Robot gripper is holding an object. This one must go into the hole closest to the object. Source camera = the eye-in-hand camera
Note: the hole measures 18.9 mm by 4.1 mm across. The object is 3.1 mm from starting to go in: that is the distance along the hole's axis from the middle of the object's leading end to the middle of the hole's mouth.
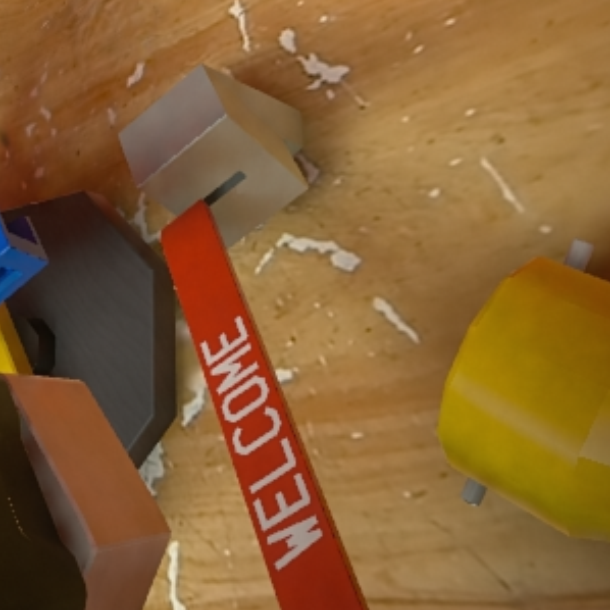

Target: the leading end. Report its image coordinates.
[181, 215]
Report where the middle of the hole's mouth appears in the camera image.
[219, 192]
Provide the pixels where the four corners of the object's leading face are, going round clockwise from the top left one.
[158, 230], [200, 196], [204, 199], [163, 233]
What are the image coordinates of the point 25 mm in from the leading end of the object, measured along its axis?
[203, 275]
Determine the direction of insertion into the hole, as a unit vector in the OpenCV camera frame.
[-0.24, -0.65, 0.72]
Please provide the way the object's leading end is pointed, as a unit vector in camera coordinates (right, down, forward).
[-0.22, -0.66, 0.72]
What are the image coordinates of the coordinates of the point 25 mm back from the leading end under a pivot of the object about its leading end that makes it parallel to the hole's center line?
[205, 274]
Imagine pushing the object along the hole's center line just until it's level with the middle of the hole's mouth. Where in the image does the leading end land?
[179, 208]
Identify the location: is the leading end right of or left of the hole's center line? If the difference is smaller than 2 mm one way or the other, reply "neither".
left
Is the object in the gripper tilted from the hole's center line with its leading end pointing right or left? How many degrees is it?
1° right
